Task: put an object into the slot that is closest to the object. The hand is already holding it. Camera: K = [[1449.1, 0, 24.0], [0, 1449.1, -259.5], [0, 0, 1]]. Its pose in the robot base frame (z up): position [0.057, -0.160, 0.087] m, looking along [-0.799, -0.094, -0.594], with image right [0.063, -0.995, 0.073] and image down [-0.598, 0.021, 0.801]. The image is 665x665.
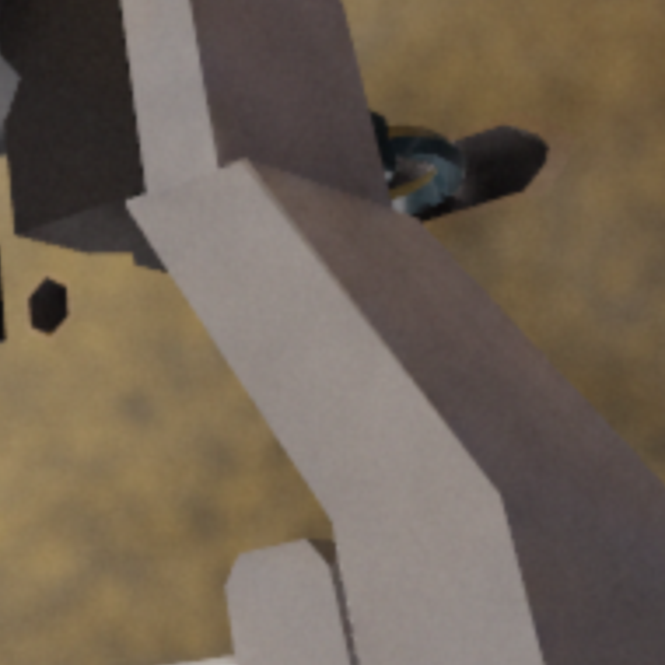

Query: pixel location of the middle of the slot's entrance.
x=450, y=177
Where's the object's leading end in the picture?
x=409, y=204
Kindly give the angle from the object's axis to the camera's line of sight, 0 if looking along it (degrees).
29
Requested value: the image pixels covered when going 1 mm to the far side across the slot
9.0
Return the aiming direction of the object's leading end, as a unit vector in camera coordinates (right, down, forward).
[0.65, 0.39, 0.65]
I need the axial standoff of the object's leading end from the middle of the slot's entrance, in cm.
1.2
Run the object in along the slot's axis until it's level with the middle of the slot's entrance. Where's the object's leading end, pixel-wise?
x=464, y=228
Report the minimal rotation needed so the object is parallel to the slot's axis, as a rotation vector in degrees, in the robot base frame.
[-1, 1, 0]
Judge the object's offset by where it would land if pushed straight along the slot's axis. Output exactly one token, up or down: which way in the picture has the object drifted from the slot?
down
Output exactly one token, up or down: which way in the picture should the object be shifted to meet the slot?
up
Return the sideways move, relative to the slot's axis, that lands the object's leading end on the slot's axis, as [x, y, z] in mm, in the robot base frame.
[-0.1, 0.1, -5.3]
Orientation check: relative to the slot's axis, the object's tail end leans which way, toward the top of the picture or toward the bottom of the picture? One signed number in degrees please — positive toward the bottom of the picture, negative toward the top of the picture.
1
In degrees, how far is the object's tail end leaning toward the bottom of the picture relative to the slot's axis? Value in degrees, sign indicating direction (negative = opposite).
1
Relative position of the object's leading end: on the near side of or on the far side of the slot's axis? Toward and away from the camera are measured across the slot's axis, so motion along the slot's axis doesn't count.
near side
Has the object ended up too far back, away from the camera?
No
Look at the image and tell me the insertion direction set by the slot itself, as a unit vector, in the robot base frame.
[-0.71, -0.70, 0.00]
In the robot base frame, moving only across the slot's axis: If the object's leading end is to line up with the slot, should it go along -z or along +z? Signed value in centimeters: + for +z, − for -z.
-0.5
